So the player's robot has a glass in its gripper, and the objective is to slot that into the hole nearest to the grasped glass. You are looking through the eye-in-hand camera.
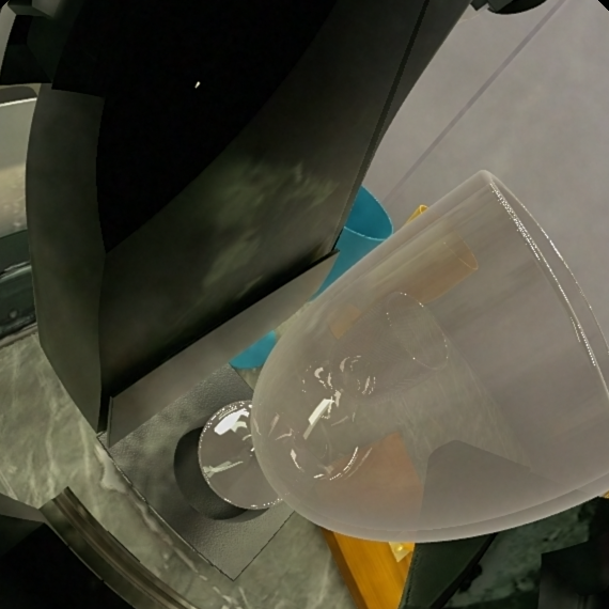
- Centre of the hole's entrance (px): (231, 466)
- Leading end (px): (253, 454)
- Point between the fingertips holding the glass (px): (410, 363)
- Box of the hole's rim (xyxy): [173, 412, 283, 523]
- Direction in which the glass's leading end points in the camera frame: [-0.46, 0.49, 0.74]
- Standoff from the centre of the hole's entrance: 6 mm
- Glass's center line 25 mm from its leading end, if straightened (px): (270, 446)
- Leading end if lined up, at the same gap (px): (234, 465)
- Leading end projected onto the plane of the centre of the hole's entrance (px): (250, 455)

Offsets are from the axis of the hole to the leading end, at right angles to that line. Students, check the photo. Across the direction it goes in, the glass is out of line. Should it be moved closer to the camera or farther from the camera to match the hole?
Closer

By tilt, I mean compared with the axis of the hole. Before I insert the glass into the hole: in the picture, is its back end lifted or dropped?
Dropped

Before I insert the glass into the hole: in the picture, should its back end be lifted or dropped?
Lifted

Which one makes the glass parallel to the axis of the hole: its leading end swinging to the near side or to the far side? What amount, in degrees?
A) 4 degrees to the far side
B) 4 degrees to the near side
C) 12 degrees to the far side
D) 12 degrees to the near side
B

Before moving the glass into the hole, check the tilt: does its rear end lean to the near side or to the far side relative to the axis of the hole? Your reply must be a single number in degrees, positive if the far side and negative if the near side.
-4
